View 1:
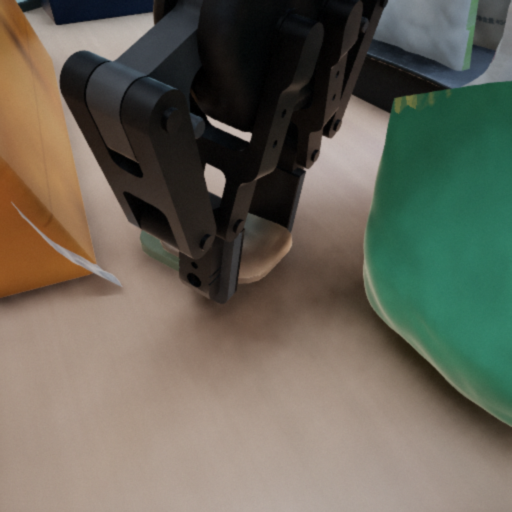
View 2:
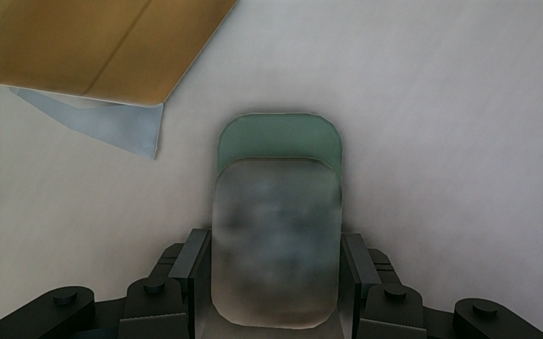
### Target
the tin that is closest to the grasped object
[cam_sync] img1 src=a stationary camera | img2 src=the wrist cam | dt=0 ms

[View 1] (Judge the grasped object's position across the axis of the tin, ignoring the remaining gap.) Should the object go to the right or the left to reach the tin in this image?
The left
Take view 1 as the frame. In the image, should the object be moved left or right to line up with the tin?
Left
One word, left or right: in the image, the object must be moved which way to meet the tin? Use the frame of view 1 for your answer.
left
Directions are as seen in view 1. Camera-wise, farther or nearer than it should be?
Nearer
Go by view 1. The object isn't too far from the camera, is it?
No, it isn't.
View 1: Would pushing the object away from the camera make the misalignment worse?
No
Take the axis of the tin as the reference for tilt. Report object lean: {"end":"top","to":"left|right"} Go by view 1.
{"end":"top","to":"left"}
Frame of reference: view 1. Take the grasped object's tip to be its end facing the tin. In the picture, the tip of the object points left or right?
right
